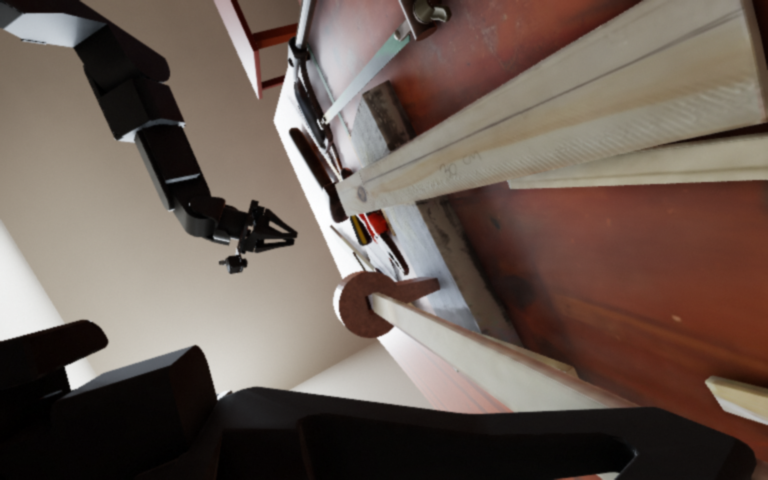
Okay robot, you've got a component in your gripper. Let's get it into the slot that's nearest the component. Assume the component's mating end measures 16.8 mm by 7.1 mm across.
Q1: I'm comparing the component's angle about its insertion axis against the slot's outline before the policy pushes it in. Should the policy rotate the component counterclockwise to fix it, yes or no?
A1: Yes.
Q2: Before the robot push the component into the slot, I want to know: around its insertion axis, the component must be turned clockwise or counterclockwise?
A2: Counterclockwise
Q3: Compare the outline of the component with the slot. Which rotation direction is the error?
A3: Clockwise
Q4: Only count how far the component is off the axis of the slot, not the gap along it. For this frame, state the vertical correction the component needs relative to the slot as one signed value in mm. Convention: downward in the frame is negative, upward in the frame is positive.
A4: -4.3 mm
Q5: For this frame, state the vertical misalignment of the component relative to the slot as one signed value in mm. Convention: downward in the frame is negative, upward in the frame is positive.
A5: +4.3 mm
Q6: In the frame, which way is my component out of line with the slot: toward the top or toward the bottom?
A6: top
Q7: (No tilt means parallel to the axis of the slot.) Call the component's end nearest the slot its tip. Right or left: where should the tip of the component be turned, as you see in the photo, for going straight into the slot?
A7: left
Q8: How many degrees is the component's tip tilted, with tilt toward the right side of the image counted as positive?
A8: 2°
